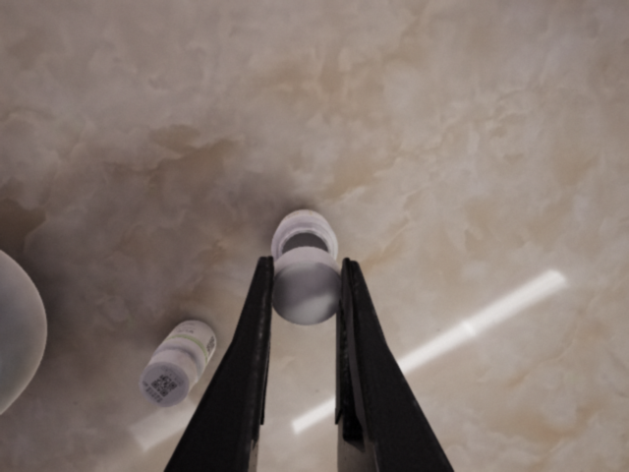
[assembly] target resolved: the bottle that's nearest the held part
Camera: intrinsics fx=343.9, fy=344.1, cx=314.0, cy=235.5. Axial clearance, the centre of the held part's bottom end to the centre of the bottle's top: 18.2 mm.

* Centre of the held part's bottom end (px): (306, 278)
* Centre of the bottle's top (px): (305, 256)
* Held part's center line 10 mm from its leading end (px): (307, 291)
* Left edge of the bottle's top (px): (278, 256)
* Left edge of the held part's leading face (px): (271, 279)
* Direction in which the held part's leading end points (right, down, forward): [-0.05, -0.37, 0.93]
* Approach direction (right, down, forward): [-0.04, -0.16, 0.99]
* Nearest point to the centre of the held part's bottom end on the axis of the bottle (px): (305, 265)
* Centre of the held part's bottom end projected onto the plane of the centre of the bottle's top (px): (305, 267)
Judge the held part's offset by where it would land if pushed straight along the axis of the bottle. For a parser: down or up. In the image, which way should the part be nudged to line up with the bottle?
up
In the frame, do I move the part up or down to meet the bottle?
up
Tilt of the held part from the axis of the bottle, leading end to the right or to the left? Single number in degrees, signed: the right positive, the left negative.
-0.9
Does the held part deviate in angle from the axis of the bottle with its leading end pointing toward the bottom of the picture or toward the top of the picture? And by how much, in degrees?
Up, 12.9°
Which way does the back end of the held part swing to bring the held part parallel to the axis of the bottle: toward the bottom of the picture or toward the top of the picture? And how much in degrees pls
Up, 12.9°
